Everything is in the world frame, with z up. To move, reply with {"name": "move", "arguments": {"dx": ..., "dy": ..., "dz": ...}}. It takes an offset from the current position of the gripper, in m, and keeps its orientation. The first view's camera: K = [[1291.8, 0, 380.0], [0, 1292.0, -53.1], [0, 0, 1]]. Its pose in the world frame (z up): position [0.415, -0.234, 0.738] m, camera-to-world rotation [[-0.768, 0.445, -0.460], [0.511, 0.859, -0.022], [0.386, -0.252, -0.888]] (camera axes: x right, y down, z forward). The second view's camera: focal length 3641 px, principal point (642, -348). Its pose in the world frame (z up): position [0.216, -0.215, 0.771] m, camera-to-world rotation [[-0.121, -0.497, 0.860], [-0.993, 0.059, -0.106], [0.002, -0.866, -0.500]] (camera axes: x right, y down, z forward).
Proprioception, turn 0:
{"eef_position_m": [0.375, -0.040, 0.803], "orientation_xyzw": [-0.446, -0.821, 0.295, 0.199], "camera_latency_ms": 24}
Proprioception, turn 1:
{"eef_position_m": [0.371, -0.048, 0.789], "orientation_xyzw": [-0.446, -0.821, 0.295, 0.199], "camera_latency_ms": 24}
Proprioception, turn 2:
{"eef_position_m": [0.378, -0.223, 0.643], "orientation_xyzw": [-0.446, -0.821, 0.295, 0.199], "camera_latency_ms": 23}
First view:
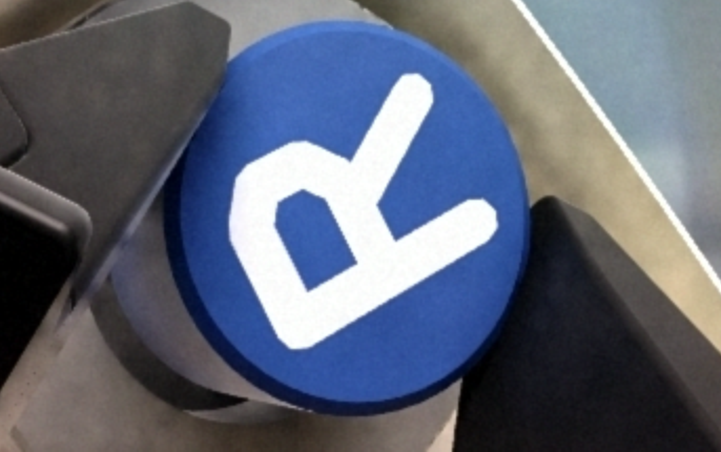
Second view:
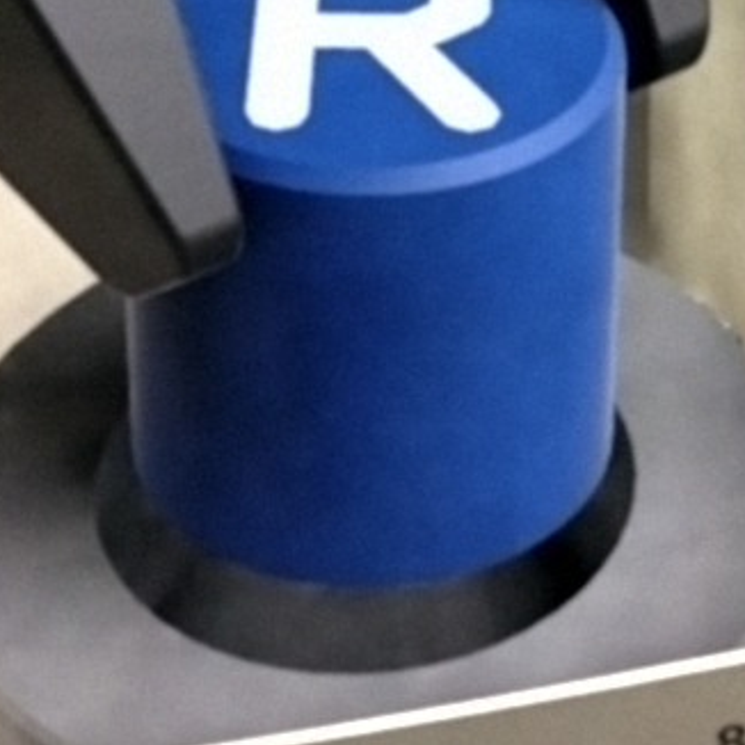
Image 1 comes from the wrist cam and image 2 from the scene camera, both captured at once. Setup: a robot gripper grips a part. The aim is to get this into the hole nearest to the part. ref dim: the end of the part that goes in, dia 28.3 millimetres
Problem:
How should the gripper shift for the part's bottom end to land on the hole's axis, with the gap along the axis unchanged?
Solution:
{"name": "move", "arguments": {"dx": 0.000, "dy": 0.000, "dz": 0.000}}

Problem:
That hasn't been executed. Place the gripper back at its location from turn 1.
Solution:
{"name": "move", "arguments": {"dx": -0.007, "dy": 0.175, "dz": 0.146}}
